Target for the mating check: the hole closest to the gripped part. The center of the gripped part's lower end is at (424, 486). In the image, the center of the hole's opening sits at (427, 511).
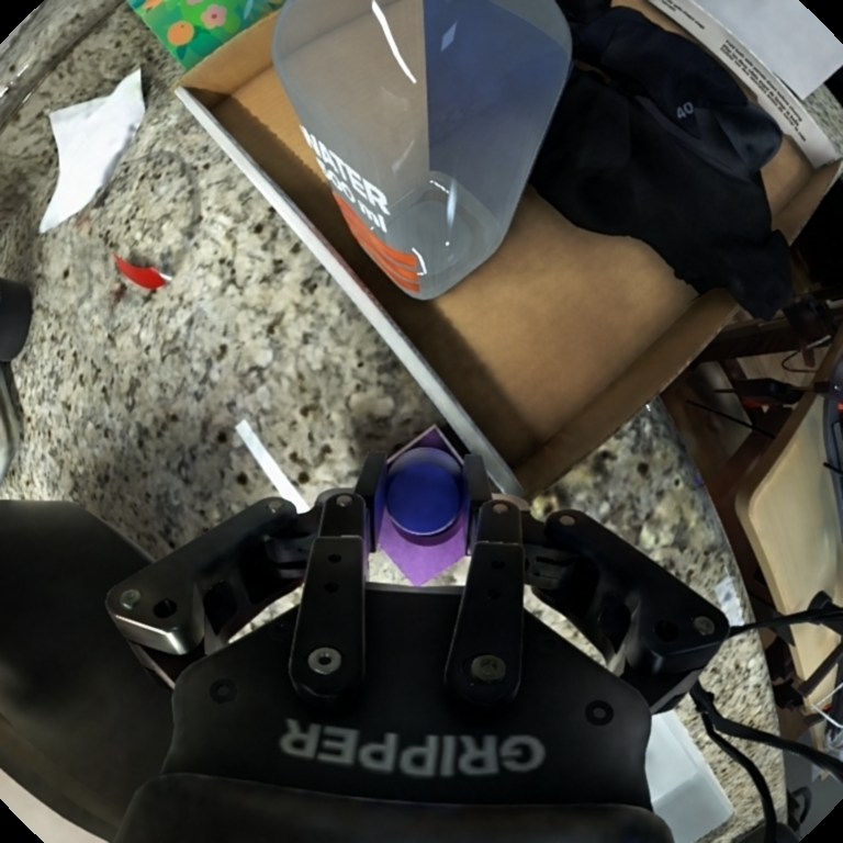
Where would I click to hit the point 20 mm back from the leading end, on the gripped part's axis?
(423, 498)

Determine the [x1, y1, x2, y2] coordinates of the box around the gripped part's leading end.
[385, 447, 464, 523]

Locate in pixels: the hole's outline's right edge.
(466, 511)

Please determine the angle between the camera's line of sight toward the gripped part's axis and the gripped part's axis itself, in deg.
13°

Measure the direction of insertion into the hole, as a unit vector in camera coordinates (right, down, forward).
[0.04, -0.05, 1.00]

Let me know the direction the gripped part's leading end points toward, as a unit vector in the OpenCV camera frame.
[0.04, -0.06, 1.00]

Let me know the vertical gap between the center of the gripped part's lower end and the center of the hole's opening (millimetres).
7.6 mm

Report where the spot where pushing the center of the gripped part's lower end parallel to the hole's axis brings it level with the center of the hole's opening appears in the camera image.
(425, 482)

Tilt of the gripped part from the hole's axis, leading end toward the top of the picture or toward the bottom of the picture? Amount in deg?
up, 1°

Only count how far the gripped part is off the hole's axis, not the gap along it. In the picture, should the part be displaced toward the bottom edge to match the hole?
Yes

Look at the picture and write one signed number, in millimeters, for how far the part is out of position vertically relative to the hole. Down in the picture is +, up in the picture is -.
-12.6 mm

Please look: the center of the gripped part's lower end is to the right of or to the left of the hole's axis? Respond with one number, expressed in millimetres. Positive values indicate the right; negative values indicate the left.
-0.9

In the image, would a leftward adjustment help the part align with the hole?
No

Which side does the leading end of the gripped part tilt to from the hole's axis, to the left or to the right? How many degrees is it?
0°
